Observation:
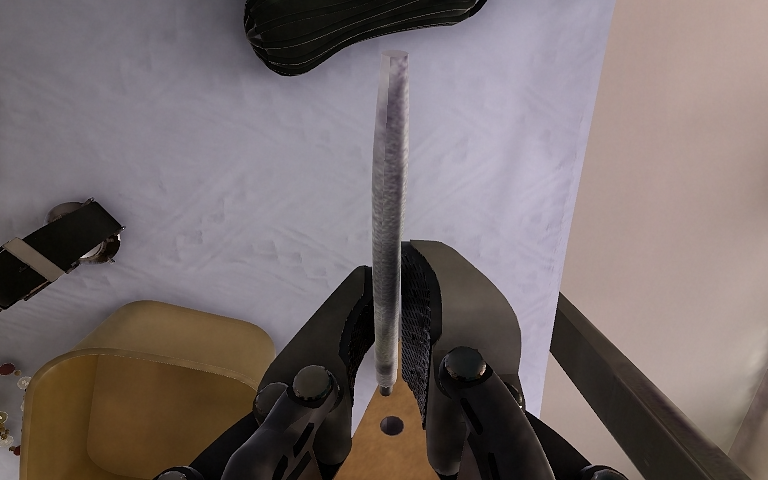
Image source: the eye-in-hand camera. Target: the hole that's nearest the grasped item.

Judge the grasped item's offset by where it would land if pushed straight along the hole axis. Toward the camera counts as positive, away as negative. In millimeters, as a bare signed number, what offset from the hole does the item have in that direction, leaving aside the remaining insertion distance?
-6
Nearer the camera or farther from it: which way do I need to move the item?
Nearer the camera.
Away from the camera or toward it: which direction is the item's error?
Away from the camera.
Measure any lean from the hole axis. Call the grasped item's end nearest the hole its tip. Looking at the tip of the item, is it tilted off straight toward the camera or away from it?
Away
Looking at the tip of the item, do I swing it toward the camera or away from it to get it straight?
Toward
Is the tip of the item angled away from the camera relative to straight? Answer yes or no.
yes
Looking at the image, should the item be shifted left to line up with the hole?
No
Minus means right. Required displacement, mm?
-3 mm
